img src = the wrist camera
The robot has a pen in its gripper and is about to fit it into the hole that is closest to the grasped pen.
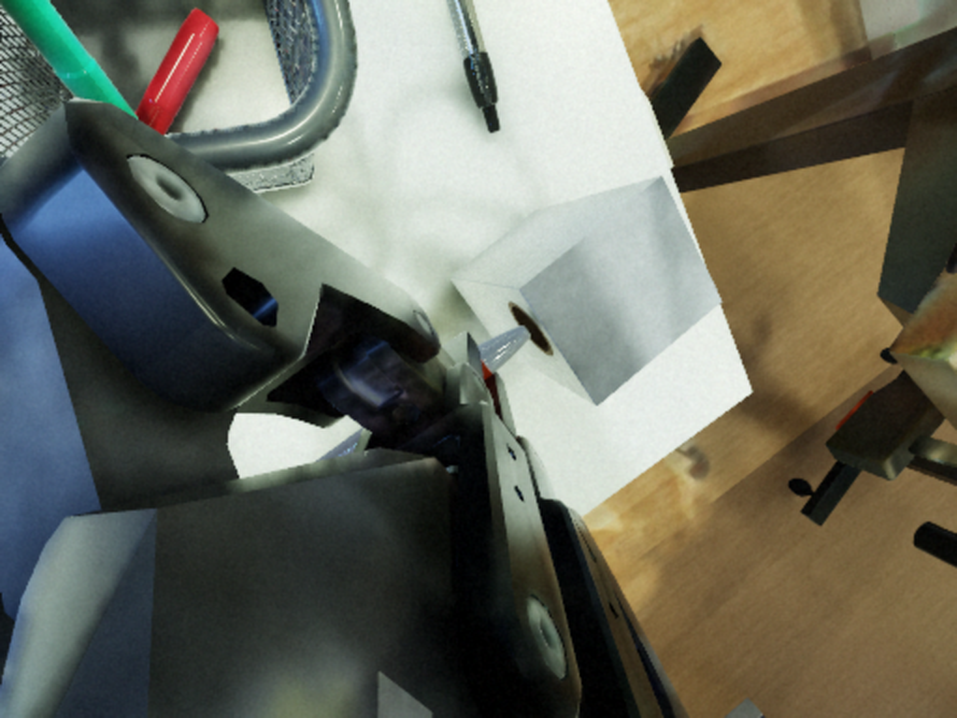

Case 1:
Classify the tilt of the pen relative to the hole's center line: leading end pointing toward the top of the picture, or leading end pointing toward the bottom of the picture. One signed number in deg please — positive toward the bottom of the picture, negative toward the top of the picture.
4
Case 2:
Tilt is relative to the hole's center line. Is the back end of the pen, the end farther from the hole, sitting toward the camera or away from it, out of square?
Away from it
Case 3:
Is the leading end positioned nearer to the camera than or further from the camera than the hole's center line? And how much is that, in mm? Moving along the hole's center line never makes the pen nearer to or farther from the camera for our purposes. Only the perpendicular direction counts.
Can't tell exactly from this view: probably between 2.0 mm nearer and 9.0 mm further. I'd look again from closer, or from another side.
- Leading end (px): [527, 330]
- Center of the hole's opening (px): [530, 329]
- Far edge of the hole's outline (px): [525, 332]
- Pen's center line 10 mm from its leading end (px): [499, 349]
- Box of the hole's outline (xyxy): [512, 306, 549, 351]
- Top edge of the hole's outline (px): [512, 307]
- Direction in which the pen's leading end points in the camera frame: [0.81, -0.57, -0.11]
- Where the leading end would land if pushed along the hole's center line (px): [529, 328]
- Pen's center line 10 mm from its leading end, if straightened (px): [501, 351]
